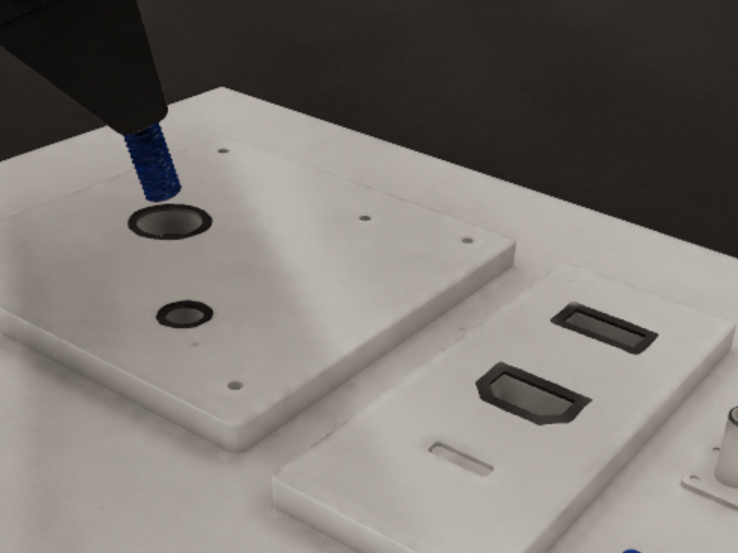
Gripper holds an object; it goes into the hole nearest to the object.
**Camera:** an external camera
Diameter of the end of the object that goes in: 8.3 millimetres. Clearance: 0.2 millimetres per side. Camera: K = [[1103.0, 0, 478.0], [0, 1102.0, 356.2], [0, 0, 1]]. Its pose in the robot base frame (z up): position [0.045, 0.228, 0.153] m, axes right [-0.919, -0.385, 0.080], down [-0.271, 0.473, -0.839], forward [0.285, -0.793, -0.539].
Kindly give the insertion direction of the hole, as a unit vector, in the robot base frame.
[0.00, 0.00, -1.00]
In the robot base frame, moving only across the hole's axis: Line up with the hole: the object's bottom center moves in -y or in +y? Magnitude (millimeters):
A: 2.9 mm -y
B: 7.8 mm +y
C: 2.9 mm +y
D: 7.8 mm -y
C
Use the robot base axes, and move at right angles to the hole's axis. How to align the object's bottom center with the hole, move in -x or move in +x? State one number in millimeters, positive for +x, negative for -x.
-5.4
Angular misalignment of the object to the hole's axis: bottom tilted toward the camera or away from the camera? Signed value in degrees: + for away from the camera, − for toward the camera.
1.0
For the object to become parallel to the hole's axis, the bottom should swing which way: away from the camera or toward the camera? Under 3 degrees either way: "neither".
neither
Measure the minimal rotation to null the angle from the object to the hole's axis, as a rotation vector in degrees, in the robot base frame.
[9, -9, 0]
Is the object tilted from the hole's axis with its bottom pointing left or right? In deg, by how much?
Right, 12.6 degrees
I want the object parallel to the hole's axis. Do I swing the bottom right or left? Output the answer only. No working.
Left
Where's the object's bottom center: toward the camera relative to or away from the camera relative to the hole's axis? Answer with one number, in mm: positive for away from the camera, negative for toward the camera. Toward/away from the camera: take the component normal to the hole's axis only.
5.6
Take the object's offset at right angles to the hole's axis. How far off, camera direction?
5.6 mm too far from the camera.
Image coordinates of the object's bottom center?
[164, 193]
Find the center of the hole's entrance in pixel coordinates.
[184, 314]
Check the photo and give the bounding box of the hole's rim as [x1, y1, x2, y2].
[165, 304, 203, 323]
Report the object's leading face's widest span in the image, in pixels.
38 px
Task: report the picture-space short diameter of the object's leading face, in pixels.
16 px
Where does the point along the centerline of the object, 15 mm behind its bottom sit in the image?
[143, 132]
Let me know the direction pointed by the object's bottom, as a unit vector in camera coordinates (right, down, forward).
[0.13, 0.79, 0.60]
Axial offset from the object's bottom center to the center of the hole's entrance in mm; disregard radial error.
28.2 mm
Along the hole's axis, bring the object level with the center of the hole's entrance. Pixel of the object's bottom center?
[172, 302]
